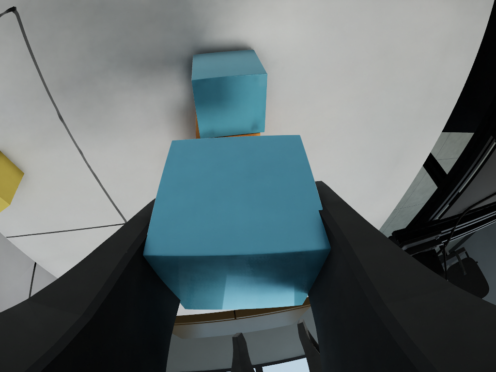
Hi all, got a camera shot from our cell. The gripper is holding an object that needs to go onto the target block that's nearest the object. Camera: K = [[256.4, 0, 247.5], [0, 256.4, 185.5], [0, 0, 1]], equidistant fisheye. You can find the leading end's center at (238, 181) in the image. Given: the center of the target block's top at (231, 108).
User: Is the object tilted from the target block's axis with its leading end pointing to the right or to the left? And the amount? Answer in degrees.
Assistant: right, 6.5°
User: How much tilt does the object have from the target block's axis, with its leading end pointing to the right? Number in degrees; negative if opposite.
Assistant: 6.5
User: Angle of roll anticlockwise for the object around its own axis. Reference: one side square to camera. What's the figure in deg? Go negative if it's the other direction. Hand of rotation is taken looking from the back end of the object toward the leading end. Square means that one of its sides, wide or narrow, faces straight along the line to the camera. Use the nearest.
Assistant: 1.9
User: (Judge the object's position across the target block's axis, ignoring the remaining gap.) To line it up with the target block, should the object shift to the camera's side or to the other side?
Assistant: the other side
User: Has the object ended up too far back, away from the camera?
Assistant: No
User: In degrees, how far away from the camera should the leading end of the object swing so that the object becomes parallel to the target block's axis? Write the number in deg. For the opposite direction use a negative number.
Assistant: -3.7
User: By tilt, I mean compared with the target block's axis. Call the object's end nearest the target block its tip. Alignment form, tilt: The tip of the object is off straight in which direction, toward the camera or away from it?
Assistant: The tip is off straight by 3.7° away from the camera.
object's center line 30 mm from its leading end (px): (240, 257)
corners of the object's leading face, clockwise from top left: (171, 140), (300, 134), (288, 213), (193, 217)
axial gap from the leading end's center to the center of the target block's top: 63.3 mm
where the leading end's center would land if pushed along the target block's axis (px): (223, 95)
